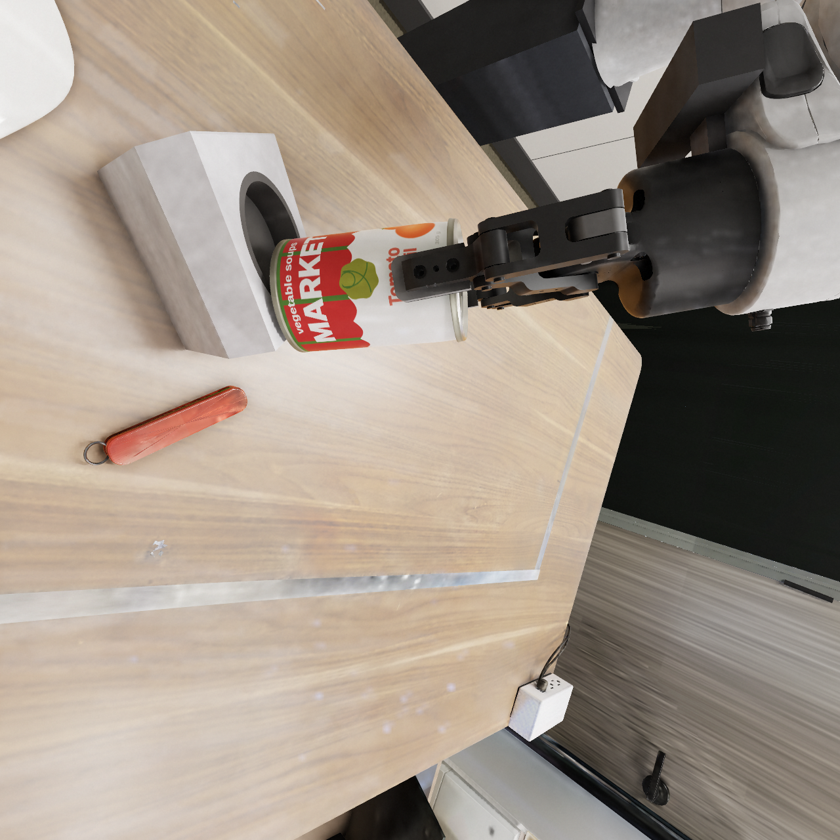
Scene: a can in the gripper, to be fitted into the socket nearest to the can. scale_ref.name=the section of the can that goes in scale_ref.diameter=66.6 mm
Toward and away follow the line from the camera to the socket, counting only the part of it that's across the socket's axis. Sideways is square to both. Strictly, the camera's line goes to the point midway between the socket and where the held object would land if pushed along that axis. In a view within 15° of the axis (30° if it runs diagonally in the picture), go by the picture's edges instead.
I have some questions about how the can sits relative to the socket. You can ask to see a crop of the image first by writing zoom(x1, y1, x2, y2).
zoom(40, 70, 440, 470)
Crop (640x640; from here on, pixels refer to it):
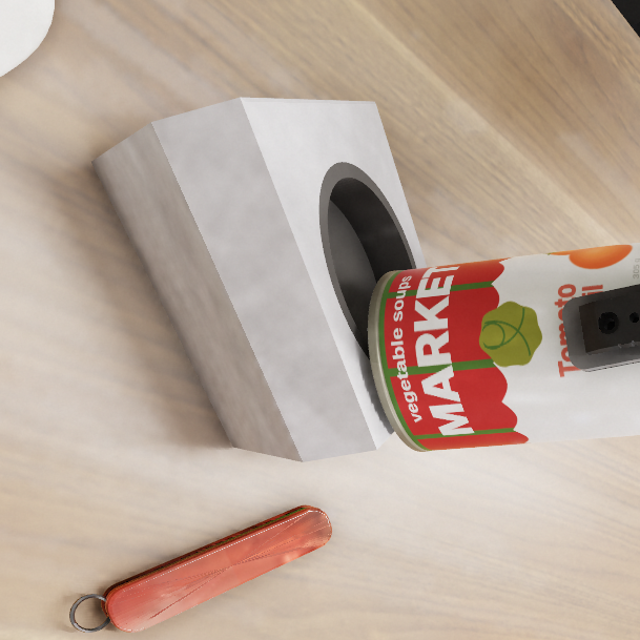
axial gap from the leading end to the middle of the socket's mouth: 4.9 mm
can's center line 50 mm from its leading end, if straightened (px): [535, 340]
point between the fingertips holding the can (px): [593, 354]
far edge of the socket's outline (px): [414, 276]
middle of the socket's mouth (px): [380, 278]
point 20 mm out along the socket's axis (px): [429, 267]
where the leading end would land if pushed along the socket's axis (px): [399, 366]
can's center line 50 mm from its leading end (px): [537, 351]
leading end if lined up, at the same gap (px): [392, 275]
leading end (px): [410, 364]

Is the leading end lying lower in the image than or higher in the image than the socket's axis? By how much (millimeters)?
lower, 31.9 mm

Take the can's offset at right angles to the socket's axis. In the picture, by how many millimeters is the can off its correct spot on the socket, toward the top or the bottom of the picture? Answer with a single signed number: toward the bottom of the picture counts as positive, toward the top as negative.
+31.9 mm
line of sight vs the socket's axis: 66°

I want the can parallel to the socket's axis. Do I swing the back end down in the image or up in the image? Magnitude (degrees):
up, 5°

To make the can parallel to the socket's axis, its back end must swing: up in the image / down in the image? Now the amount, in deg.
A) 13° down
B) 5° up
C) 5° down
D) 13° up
B
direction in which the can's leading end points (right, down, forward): [-0.98, 0.04, 0.18]
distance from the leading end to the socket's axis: 32.4 mm
